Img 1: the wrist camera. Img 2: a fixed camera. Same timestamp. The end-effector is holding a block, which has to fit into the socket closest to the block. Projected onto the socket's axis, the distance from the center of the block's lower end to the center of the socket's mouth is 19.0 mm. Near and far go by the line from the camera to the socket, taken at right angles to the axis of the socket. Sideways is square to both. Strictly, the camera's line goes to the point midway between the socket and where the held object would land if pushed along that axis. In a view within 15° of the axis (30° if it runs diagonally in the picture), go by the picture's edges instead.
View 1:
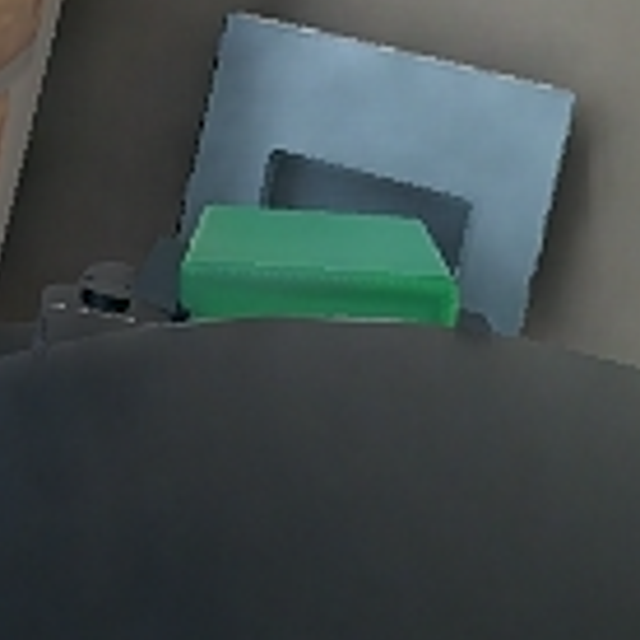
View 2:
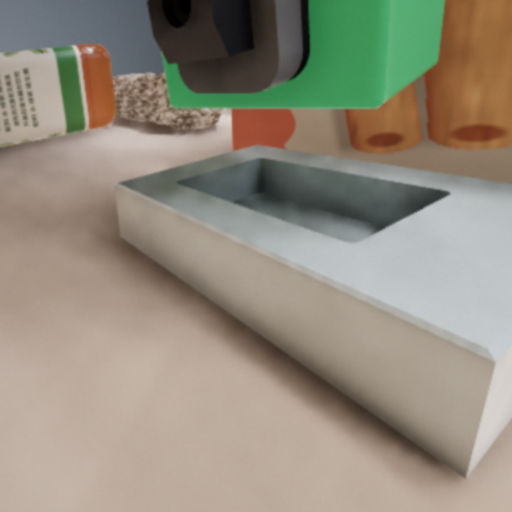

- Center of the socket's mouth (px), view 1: (339, 312)
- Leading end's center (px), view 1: (305, 361)
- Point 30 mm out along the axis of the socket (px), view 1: (315, 363)
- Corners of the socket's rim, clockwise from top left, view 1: (271, 147), (475, 199), (408, 478), (208, 421)
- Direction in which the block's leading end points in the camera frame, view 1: [0.04, -0.03, 1.00]
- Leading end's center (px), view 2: (289, 90)
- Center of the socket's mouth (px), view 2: (292, 186)
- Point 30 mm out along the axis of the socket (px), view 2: (299, 28)
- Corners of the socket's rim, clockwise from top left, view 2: (173, 182), (260, 156), (453, 192), (355, 245)
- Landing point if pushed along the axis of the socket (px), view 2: (285, 181)
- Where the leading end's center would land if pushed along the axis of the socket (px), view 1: (321, 328)
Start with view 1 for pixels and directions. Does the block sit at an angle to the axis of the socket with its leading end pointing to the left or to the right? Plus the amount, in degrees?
7 degrees left
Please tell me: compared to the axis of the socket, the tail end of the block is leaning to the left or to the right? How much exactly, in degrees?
7 degrees right
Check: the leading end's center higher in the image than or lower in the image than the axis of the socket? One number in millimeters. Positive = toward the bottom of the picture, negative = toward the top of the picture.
2
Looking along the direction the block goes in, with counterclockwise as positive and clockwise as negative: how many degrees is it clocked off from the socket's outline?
10°
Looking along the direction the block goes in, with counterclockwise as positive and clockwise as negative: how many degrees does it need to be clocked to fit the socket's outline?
-10°
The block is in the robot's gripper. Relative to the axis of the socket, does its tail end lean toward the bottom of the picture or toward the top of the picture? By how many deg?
1 degree down
